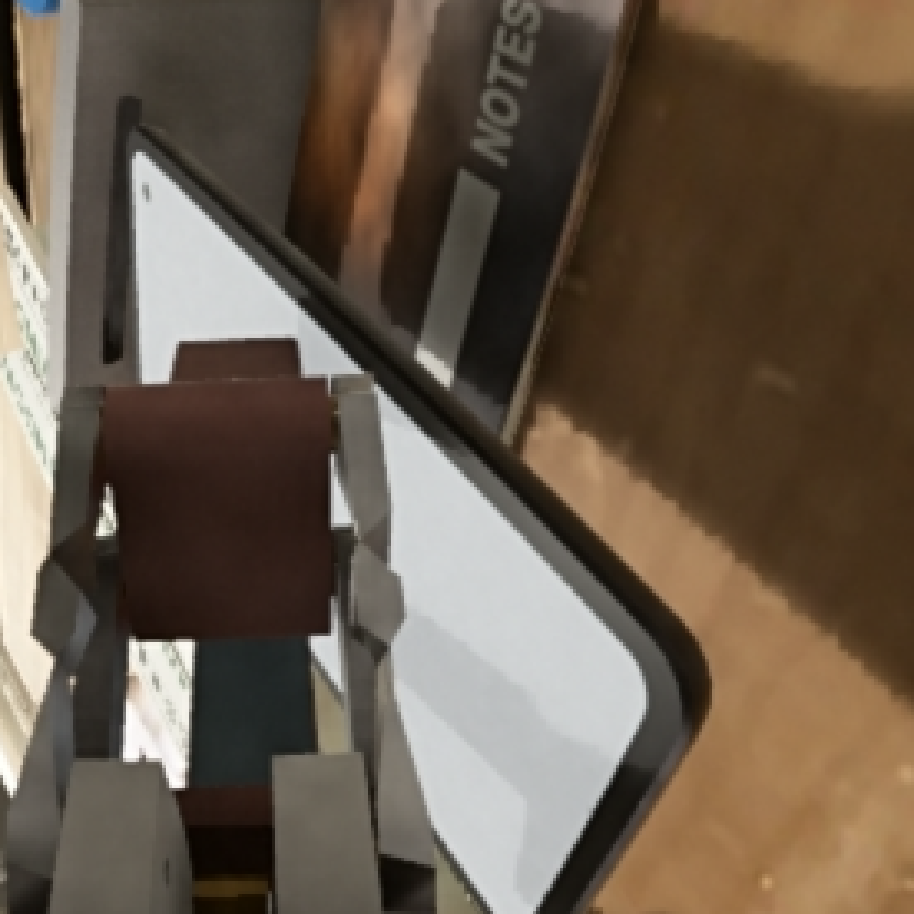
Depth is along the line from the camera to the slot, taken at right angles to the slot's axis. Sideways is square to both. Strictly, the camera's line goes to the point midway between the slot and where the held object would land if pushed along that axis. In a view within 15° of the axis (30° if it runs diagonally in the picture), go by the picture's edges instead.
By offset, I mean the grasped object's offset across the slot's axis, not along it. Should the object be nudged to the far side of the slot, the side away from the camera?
Yes

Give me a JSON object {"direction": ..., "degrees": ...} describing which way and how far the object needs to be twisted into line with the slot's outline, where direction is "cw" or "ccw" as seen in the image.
{"direction": "cw", "degrees": 5}

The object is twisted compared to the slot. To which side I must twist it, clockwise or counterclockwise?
Clockwise

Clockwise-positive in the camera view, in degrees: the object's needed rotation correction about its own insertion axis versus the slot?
5°

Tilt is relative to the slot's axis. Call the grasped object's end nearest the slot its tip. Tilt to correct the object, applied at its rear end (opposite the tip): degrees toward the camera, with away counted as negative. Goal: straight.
-4°

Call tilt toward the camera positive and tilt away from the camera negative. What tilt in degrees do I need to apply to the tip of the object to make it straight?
+4°

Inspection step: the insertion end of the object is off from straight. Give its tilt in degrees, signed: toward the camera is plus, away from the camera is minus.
-4°
